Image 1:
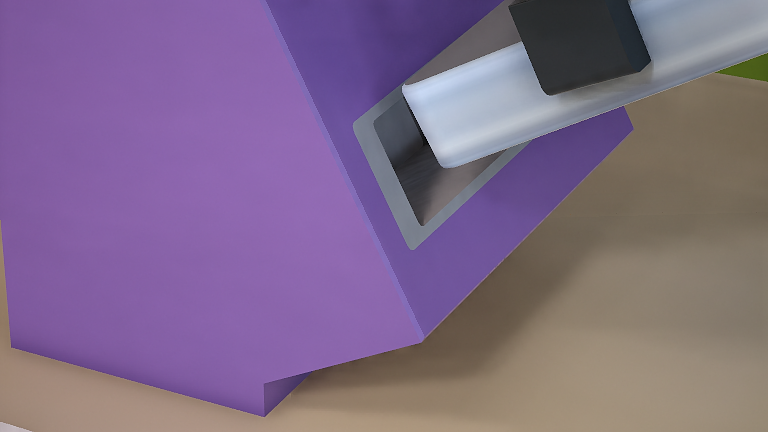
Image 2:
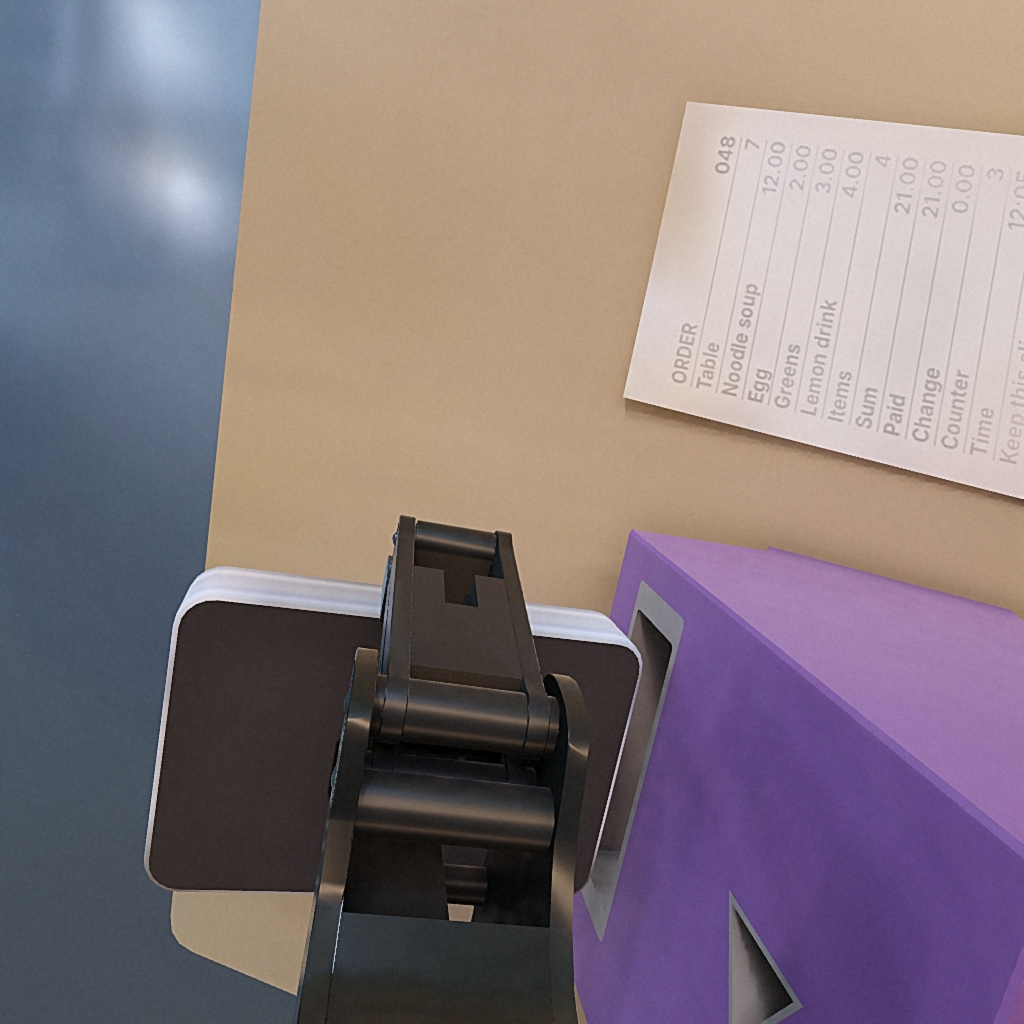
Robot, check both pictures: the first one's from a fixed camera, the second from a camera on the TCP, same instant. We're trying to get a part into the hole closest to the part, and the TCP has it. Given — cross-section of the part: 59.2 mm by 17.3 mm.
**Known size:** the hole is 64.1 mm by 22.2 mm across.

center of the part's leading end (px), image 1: (477, 77)
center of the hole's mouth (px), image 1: (470, 111)
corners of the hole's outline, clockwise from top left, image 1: (371, 122), (515, 5), (558, 102), (421, 228)
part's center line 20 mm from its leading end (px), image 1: (561, 44)
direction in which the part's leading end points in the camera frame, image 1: [-0.77, 0.28, 0.58]
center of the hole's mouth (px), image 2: (621, 756)
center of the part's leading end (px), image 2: (604, 755)
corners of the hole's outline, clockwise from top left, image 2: (638, 607), (673, 645), (604, 912), (579, 848)
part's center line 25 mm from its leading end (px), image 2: (492, 747)
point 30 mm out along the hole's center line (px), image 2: (493, 744)
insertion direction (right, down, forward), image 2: [0.96, 0.15, 0.21]
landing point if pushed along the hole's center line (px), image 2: (635, 758)
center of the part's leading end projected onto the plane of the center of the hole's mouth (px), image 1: (447, 87)

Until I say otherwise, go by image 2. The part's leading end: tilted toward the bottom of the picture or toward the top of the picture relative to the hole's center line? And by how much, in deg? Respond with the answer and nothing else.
1° up

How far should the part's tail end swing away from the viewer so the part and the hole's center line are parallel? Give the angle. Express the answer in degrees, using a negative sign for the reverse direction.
+2

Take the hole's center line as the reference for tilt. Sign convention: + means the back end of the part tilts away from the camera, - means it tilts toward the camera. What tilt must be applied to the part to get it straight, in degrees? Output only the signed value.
+2

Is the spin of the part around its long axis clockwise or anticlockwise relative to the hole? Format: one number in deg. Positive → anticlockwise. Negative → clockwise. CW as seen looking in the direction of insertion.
0

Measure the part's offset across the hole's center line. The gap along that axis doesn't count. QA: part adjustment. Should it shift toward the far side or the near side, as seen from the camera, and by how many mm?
Far side, 8 mm
